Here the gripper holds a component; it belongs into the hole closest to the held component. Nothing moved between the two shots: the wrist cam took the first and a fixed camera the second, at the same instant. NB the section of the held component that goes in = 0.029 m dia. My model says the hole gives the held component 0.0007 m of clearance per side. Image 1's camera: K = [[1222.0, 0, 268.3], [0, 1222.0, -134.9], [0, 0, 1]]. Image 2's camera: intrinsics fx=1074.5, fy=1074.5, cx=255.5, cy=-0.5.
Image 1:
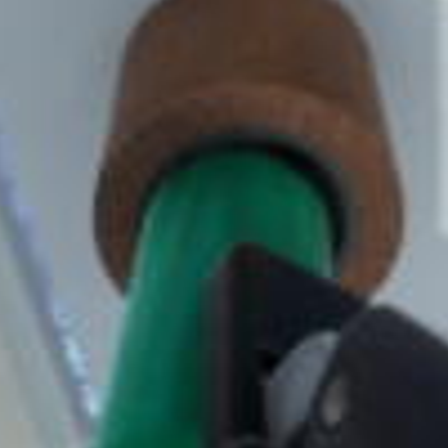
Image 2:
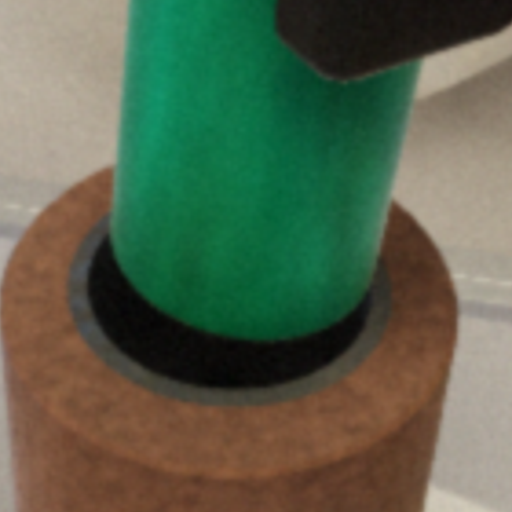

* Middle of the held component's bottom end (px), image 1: [236, 234]
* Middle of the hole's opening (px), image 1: [249, 224]
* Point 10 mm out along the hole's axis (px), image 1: [250, 264]
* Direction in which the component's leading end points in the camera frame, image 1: [0.03, -0.24, 0.97]
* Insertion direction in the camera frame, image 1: [-0.03, -0.31, 0.95]
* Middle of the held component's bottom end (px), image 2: [242, 245]
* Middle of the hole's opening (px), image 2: [230, 277]
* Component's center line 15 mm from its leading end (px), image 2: [262, 131]
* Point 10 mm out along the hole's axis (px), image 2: [234, 204]
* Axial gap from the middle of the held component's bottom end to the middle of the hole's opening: 2.9 mm
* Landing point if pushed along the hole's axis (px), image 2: [240, 266]
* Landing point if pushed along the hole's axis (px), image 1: [236, 223]

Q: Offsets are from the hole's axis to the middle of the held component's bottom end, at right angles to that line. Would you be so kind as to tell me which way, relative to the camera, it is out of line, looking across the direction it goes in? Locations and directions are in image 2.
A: Away from the camera

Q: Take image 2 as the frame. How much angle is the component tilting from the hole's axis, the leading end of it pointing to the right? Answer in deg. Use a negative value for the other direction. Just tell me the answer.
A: -5

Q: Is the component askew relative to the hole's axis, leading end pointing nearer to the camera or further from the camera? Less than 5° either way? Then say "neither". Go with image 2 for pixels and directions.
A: neither

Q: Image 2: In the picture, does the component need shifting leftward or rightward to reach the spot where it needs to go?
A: It needs shifting leftward.

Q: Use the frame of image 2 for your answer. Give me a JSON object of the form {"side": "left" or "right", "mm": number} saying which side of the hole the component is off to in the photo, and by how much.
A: {"side": "right", "mm": 1.0}
